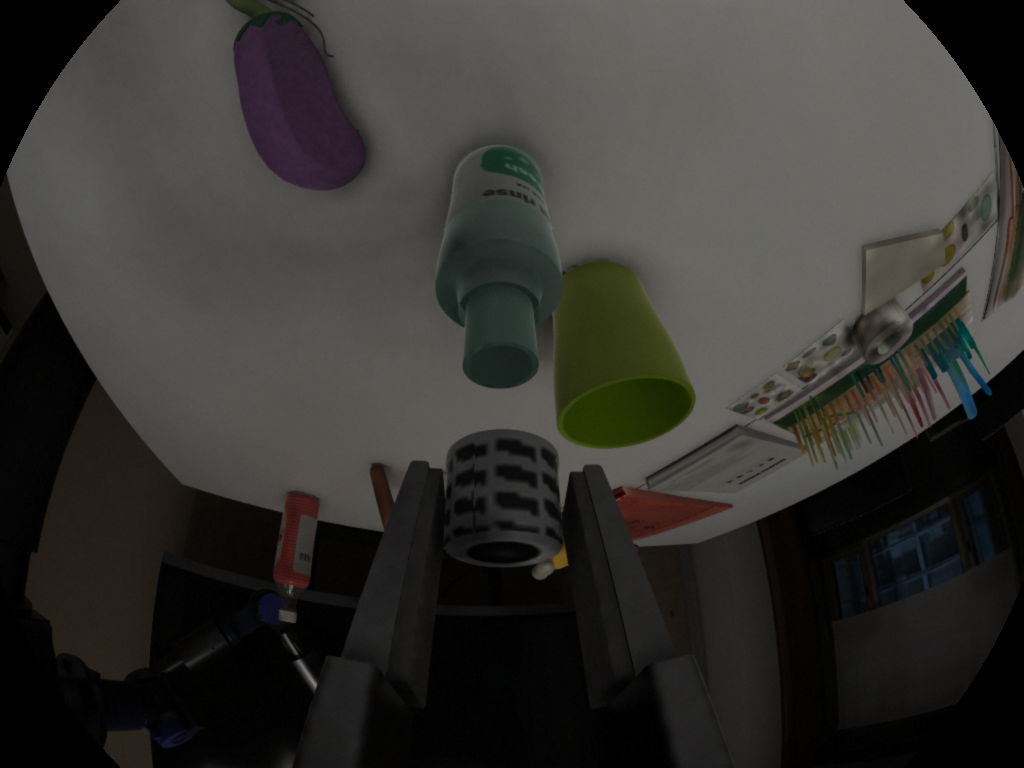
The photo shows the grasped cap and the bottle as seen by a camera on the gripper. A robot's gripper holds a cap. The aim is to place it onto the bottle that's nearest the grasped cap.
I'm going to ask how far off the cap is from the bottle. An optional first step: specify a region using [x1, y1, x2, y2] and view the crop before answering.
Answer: [350, 290, 650, 590]
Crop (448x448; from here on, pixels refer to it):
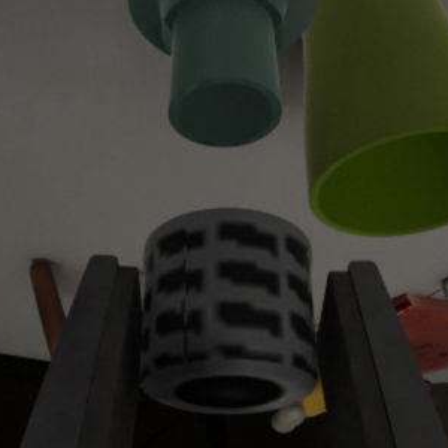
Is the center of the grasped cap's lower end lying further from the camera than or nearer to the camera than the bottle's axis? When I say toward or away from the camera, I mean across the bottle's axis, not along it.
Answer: further
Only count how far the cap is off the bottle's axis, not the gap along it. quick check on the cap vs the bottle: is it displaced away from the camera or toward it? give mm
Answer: away from the camera, 6.8 mm
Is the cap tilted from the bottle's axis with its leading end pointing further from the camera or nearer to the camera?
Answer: further
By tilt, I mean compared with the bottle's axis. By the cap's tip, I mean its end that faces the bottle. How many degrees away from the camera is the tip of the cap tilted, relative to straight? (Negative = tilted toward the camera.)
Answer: 8°
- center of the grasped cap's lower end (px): (227, 257)
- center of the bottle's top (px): (225, 115)
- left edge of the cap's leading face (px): (144, 257)
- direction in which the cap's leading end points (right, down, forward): [-0.02, -0.72, 0.69]
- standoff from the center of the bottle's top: 24.0 mm
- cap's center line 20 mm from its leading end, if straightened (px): (230, 377)
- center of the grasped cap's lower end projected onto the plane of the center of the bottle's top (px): (225, 137)
